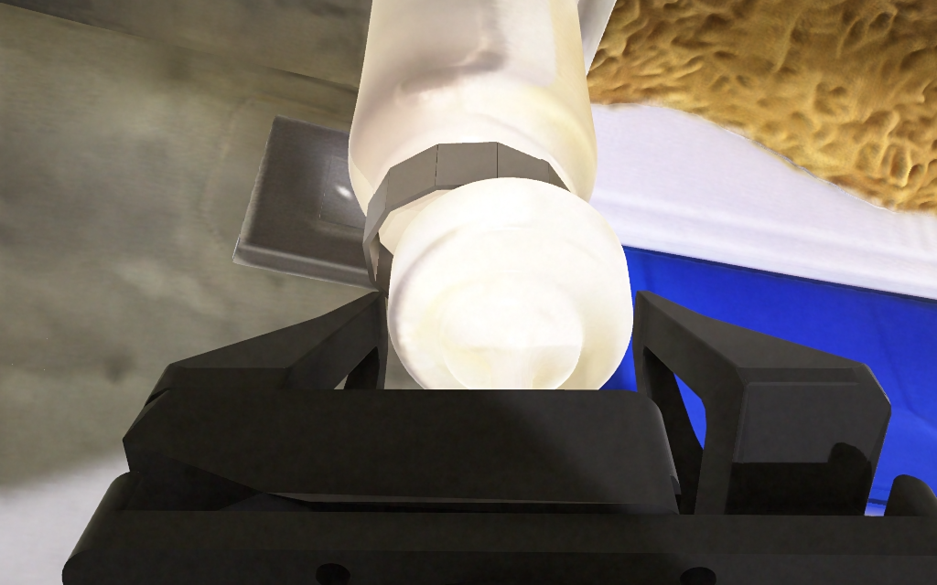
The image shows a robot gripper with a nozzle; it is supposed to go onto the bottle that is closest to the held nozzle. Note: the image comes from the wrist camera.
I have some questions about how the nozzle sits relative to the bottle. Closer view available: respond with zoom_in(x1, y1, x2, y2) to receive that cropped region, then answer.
zoom_in(220, 30, 720, 530)
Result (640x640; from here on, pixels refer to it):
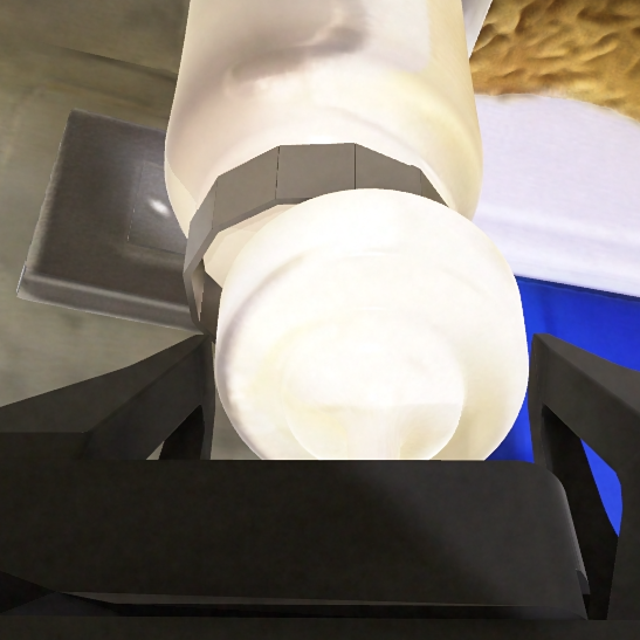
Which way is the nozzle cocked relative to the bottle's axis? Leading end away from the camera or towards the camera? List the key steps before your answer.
If it were straight, the nozzle would be seen about 49° from end-on
It's seen about 39° from end-on
Its back end leans 49 - 39 = 10° towards the camera, so its leading end points away from the camera
Answer: away
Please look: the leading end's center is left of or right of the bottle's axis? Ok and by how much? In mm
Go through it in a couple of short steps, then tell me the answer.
Leading end at (370, 322), bottle at (321, 298)
Gap along the axis ≈ 5.5 mm
Pushed straight on, it lands at (370, 299)
Its miss has a component of 48.8 px right
Scale that way ≈ 5.53 px/mm
Offset = 48.8 / 5.53 = 8.8 mm
Answer: 8.8 mm right
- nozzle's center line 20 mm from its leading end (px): (372, 398)
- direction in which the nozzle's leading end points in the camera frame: [0.03, -0.63, 0.77]
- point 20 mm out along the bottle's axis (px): (319, 386)
